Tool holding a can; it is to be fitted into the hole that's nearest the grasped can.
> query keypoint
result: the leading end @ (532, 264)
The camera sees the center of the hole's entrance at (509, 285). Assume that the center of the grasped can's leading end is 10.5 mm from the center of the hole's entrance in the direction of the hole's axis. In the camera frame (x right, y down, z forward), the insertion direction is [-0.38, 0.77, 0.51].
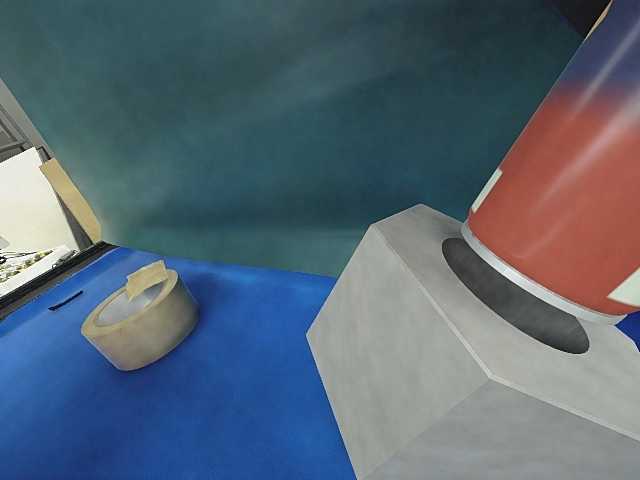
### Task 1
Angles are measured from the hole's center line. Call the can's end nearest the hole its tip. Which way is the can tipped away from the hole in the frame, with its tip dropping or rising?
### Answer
dropping
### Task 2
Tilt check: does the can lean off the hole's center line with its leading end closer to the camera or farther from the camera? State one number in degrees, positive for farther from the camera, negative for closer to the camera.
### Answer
1
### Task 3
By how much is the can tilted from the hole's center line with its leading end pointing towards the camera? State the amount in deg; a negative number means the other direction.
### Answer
-1
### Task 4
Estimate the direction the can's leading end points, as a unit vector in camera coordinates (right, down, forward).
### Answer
[-0.33, 0.81, 0.49]
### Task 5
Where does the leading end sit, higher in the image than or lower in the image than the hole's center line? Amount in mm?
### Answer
Lower, 0.3 mm
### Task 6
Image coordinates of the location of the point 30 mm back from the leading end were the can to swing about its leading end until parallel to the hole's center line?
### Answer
(611, 187)
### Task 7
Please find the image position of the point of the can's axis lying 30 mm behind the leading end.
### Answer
(604, 184)
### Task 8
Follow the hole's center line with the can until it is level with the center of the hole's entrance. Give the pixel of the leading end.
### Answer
(510, 286)
